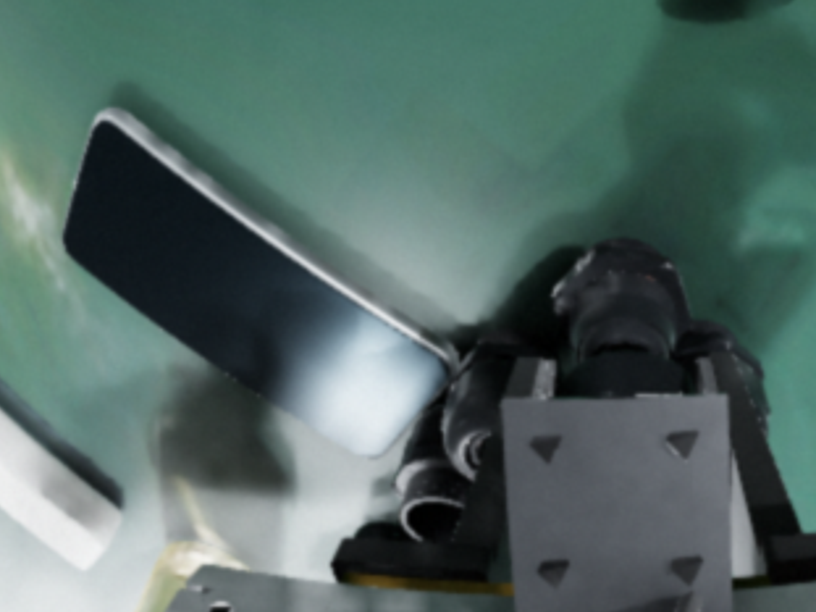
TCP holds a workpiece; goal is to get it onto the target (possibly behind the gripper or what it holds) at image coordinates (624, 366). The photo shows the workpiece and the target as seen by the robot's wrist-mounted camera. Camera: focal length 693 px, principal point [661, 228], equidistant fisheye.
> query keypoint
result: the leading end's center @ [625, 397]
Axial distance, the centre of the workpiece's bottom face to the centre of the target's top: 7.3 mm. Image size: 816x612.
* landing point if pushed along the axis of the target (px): [625, 380]
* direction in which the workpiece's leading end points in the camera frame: [-0.07, -0.57, 0.82]

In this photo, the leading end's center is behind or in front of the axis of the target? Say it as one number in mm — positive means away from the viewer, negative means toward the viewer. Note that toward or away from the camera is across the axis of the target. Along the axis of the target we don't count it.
5.4
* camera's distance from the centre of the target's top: 19.5 cm
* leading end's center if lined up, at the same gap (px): [625, 383]

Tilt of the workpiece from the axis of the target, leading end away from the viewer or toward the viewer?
toward

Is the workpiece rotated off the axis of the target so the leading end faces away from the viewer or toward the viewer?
toward
